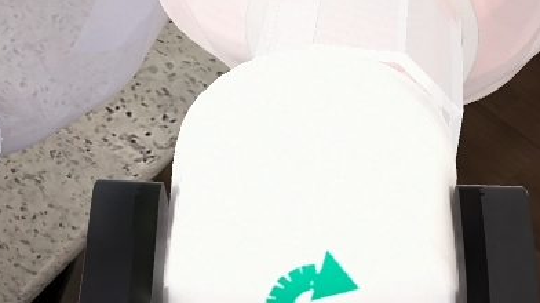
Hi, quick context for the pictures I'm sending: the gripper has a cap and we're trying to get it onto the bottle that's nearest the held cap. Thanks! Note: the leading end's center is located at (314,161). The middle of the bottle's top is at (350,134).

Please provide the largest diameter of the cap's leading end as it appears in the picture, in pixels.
276 px
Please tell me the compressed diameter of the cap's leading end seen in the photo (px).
213 px
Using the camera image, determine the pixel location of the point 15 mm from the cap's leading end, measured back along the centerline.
(314,254)
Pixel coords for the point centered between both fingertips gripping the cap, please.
(310,217)
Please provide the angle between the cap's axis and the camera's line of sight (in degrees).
40.9 degrees
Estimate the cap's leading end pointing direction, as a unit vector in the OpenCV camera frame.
[0.03, -0.54, 0.84]
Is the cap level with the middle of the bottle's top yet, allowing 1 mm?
no
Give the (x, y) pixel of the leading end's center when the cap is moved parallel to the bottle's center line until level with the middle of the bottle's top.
(318,131)
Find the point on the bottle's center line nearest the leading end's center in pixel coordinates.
(347,164)
